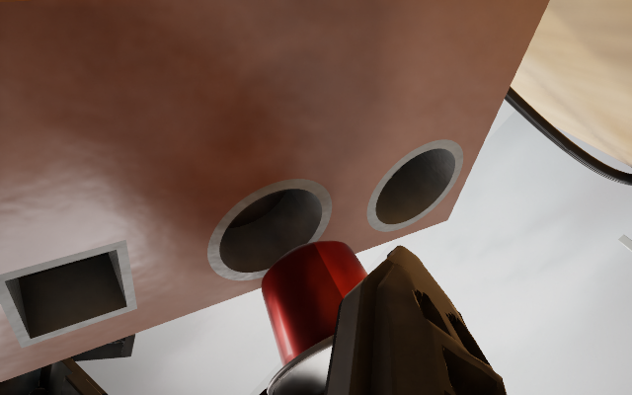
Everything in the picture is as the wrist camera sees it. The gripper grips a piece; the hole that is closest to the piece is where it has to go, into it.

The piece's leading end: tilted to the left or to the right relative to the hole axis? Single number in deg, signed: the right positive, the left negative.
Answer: 8.2

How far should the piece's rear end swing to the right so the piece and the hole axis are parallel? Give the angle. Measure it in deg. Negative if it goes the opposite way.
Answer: 8.2

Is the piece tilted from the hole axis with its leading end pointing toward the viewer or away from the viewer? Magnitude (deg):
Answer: toward, 5.2°

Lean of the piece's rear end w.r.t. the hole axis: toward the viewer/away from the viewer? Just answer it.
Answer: away

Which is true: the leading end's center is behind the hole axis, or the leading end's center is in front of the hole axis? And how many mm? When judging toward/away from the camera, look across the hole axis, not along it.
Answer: behind, 3.9 mm

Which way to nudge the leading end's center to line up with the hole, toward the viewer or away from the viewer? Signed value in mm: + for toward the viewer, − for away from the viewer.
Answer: 3.9

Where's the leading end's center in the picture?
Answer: (300, 256)

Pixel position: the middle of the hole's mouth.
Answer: (273, 232)

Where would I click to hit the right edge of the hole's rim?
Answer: (320, 201)

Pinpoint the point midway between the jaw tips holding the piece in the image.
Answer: (355, 312)

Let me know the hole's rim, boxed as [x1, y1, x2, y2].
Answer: [219, 188, 321, 272]

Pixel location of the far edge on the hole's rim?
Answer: (290, 257)

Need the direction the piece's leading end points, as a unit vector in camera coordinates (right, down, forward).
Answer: [-0.39, -0.76, 0.52]

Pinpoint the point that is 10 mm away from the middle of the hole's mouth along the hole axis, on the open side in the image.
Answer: (291, 261)

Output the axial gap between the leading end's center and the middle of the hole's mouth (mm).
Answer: 7.7 mm

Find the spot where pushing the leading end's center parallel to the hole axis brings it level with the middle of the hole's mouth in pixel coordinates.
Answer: (286, 234)

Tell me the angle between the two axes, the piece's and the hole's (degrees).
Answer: 9.7°
